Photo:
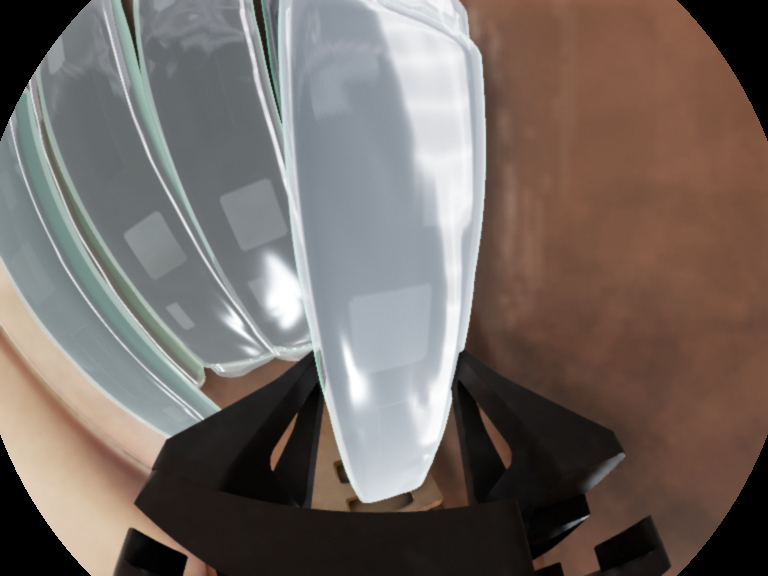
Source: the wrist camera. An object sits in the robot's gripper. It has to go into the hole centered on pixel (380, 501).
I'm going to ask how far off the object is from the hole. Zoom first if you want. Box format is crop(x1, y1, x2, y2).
crop(240, 256, 560, 576)
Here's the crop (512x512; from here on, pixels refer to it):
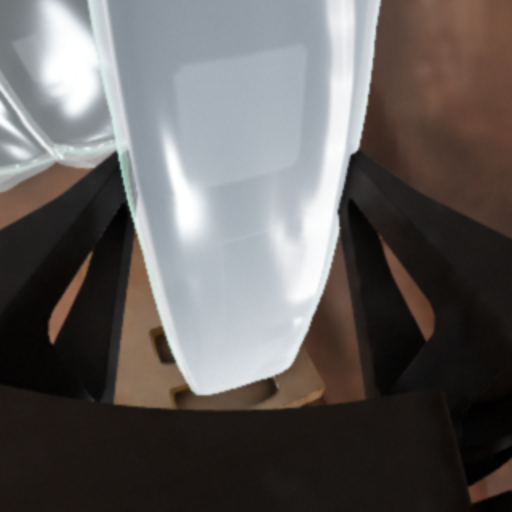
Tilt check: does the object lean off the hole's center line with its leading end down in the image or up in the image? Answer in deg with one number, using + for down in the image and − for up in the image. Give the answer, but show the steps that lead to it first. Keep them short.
Leading end at (238, 366)
50 mm back along its center line: (237, 323)
If it were straight, that would be at (228, 338)
The difference has a component of 15.1 px up in the image
At about 2.3 px/mm, that's 15.1 / 2.3 = 6.6 mm
Its rear end leans asin(6.6 / 50) = 8° that way, so its leading end points down in the image
Final answer: +8
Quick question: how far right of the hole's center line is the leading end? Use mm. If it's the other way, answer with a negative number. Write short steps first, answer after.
Leading end at (238, 366), hole at (224, 393)
Gap along the axis ≈ 15.0 mm
Pushed straight in, it lands at (240, 372)
Its miss has a component of 16.9 px right
Scale that way ≈ 1.99 px/mm
Offset = 16.9 / 1.99 = 8.5 mm
Final answer: +8.5
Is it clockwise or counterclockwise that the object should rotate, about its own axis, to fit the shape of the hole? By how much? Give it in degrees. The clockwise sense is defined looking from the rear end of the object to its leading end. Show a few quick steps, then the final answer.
Across its leading end, its midline runs from (186, 381) to (288, 349)
Matched to the hole, that would run from (187, 382) to (287, 348)
So it's rolled about 1° clockwise
Final answer: 1° counterclockwise
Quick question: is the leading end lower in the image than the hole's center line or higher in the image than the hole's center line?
higher
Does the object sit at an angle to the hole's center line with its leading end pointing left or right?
left
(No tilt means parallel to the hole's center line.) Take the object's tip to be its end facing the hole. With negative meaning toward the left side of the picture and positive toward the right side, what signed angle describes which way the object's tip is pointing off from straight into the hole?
-4°
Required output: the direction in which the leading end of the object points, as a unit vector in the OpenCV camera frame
[0.02, 0.87, 0.49]
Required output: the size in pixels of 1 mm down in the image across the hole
1.8
